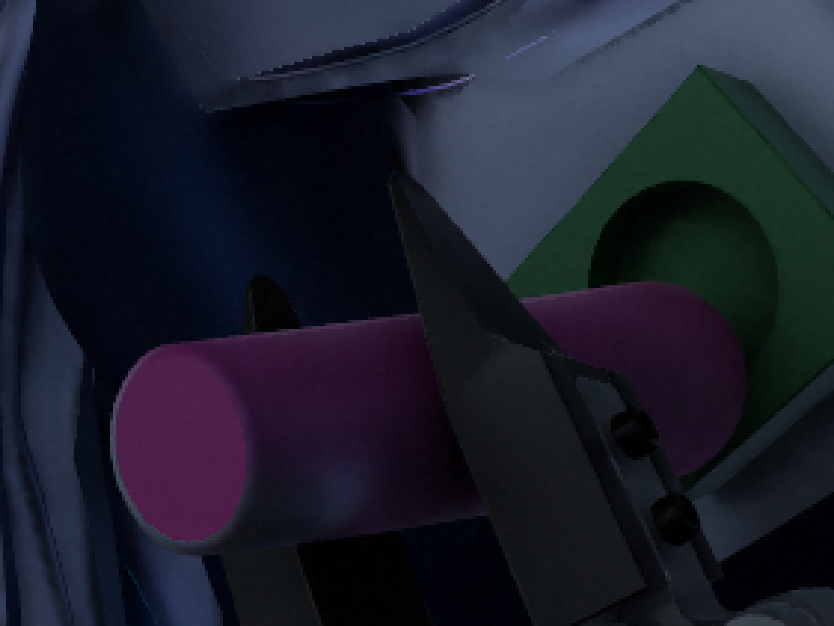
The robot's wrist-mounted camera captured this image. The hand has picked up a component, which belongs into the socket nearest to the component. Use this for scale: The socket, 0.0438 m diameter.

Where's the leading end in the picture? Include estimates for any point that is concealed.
(648, 381)
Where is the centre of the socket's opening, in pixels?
(678, 288)
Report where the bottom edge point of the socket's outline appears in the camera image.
(690, 397)
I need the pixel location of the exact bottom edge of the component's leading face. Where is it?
(658, 481)
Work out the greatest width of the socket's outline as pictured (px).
217 px
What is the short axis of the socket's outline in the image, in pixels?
189 px
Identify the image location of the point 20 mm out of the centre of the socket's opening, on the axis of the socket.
(626, 291)
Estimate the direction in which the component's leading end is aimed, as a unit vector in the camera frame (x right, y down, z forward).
[0.42, 0.15, 0.89]
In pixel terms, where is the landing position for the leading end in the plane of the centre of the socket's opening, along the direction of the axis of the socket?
(669, 377)
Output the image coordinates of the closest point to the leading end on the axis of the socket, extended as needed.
(657, 289)
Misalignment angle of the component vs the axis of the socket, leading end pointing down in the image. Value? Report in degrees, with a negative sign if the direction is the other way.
0.9
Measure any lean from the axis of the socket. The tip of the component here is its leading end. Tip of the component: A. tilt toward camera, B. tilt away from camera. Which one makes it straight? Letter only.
A
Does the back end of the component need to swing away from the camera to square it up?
Yes
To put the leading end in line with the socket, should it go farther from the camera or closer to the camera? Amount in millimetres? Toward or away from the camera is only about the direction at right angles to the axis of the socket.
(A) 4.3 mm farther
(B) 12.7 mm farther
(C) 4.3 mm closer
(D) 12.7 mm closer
C
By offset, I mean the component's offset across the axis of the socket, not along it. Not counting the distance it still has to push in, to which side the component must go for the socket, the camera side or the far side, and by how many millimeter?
To the camera side, 4.3 mm.
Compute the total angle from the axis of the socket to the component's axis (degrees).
12.1°
